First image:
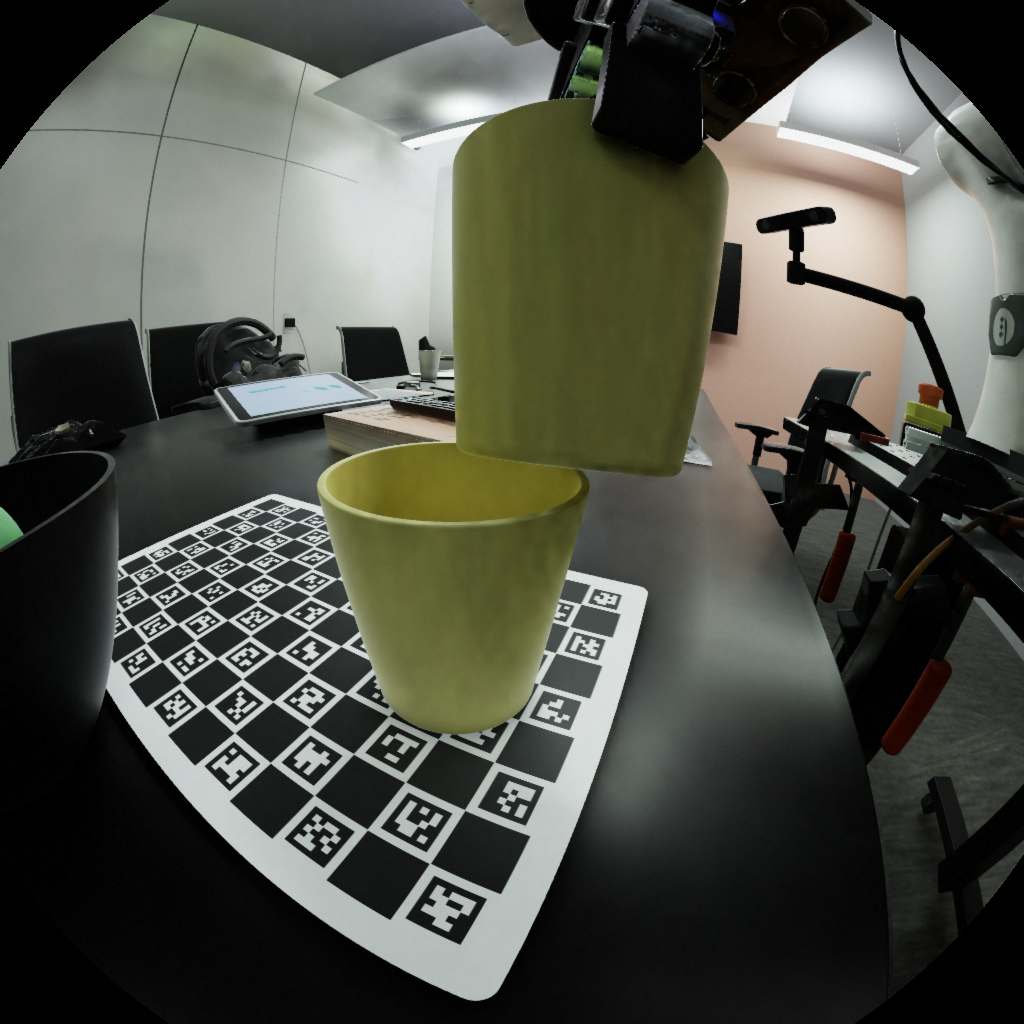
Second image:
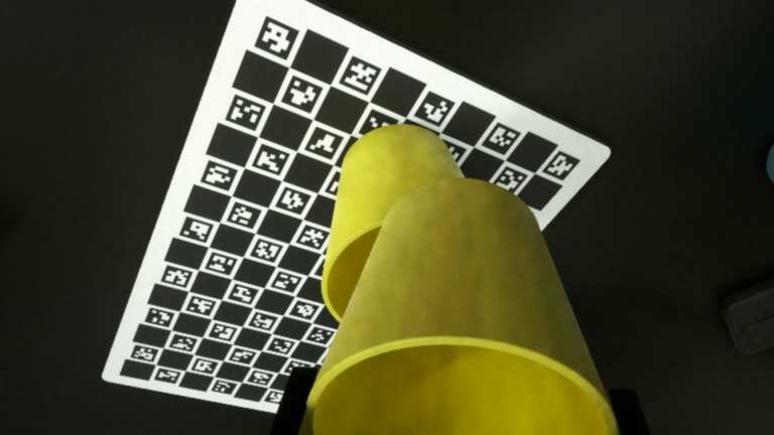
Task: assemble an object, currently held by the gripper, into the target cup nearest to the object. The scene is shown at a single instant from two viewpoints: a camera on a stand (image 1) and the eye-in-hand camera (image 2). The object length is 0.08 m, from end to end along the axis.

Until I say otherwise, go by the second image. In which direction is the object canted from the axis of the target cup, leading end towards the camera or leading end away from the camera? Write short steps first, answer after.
If it were straight, the object would be seen about 45° from end-on
It's seen about 39° from end-on
Its back end leans 45 - 39 = 6° towards the camera, so its leading end points away from the camera
Answer: away
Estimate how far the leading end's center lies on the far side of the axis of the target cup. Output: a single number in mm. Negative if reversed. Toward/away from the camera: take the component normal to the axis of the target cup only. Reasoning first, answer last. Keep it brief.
The second image: leading end at (459, 241), target cup at (416, 285)
The first image: leading end at (568, 462), target cup at (453, 470)
Let g be the gap along the axis, d the offset away from the second image's camera, and s the offset to the right in the second image
s ≈ 19.7 mm
In the second image it looks -13.1 mm out along the axis: 0.75 g + 0.66 d - 0.04 s = -13.1
In the first image it looks 29.4 mm across the axis (right is positive): -0.99 d + 0.17 s = 29.4
Solving: g = 6.7 mm, d = -26.3 mm
Answer: -26.3
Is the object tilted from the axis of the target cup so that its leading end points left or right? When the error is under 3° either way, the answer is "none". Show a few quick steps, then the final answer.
Leading end at (459, 241)
50 mm back along its center line: (457, 348)
If it were straight, that would be at (490, 355)
The difference has a component of 31.1 px left
At about 3.37 px/mm, that's 31.1 / 3.37 = 9.2 mm
Its back end leans asin(9.2 / 50) = 11° that way, so its leading end points right
Answer: right
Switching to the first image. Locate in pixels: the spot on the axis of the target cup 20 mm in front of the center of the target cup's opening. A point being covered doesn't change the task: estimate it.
(454, 401)
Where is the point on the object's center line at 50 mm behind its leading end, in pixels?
(584, 278)
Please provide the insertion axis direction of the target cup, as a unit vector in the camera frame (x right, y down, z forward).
[-0.05, 0.93, 0.37]
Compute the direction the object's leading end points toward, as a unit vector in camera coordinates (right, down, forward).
[-0.10, 0.98, 0.17]
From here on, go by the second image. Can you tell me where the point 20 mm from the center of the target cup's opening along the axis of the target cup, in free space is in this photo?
(423, 323)
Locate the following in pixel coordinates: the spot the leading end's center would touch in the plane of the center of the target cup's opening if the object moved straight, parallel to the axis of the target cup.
(456, 228)
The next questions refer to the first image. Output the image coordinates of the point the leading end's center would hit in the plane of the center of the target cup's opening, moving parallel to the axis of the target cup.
(565, 488)
